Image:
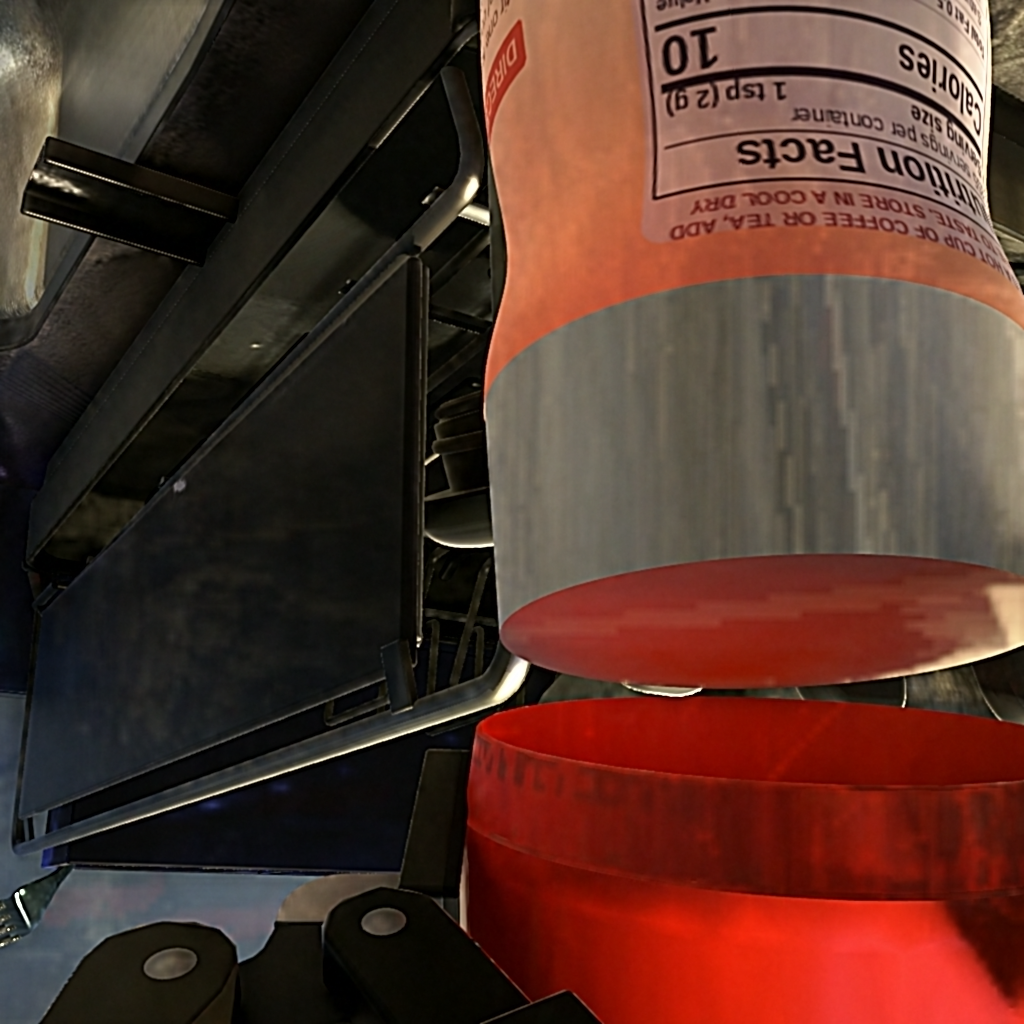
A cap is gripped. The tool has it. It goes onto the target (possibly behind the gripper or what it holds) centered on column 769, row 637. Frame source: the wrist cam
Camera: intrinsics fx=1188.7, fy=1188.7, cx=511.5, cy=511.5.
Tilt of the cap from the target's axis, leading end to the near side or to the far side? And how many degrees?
Near side, 17 degrees

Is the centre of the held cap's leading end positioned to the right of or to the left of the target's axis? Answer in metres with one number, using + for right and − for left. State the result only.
-0.0002

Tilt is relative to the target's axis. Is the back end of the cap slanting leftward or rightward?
It slants leftward.

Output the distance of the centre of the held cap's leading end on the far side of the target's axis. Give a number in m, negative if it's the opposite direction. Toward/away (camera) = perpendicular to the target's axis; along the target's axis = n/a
0.0006

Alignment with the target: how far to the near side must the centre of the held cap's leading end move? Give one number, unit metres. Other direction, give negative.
0.0006
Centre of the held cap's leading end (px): [774, 729]
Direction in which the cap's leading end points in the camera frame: [0.02, -1.00, 0.04]
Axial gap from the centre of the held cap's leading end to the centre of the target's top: 0.0112 m
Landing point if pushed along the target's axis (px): [767, 638]
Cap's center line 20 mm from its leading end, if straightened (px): [787, 904]
